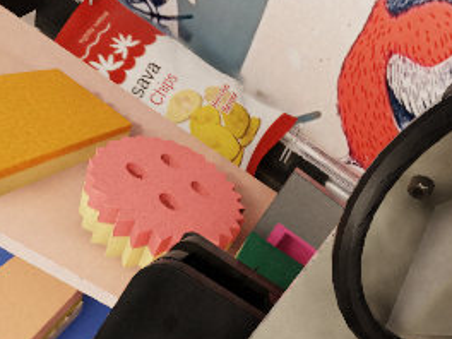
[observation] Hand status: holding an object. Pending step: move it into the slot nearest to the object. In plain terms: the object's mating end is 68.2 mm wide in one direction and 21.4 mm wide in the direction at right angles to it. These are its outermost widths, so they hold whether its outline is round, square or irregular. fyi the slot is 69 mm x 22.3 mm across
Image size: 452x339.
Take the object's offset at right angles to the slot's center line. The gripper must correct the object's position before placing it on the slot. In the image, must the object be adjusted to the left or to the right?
To the right

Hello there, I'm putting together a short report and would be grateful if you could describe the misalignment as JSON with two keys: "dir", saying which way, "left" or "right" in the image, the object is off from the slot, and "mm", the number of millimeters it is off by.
{"dir": "left", "mm": 23.1}
